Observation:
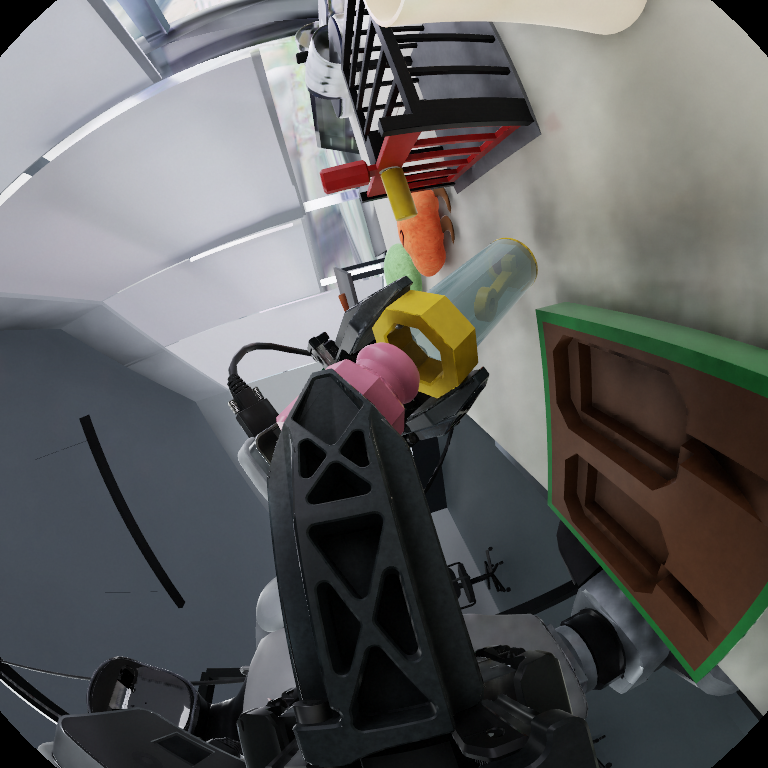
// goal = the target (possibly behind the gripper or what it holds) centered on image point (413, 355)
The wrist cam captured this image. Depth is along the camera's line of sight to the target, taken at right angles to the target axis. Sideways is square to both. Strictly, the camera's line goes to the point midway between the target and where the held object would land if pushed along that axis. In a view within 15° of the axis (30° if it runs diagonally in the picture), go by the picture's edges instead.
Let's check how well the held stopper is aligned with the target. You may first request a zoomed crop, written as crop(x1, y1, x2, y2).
crop(350, 280, 490, 420)
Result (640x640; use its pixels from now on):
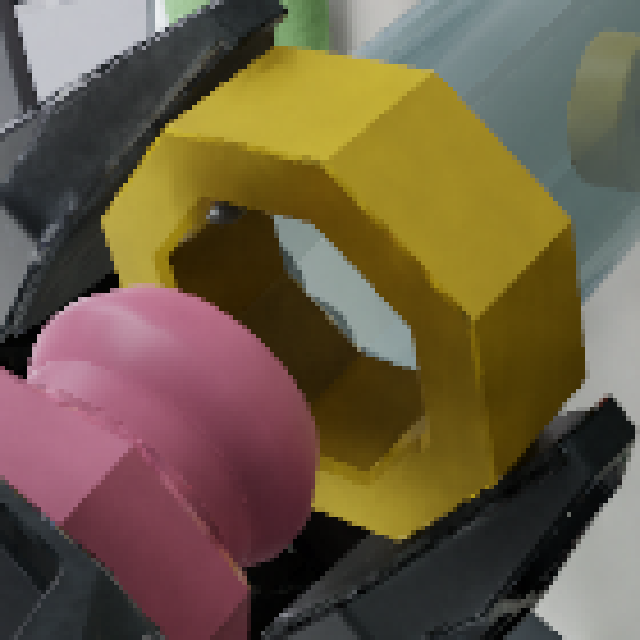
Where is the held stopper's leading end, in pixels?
(205, 393)
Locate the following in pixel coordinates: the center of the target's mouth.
(288, 346)
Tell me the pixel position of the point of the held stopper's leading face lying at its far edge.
(153, 443)
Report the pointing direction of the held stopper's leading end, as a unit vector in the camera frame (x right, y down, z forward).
[0.58, -0.65, 0.49]
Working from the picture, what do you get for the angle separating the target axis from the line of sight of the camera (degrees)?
55.1
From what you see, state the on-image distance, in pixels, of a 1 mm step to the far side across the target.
7.6
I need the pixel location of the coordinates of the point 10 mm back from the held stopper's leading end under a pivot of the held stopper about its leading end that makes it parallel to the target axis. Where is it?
(109, 481)
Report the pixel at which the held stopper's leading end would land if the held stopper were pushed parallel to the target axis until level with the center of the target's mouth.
(306, 301)
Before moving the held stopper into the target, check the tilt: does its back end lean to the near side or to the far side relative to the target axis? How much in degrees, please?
1.0° to the near side
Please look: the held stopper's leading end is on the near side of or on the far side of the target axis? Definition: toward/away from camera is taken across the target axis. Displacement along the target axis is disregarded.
Near side
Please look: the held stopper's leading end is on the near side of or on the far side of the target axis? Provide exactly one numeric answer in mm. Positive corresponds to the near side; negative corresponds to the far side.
+5.5
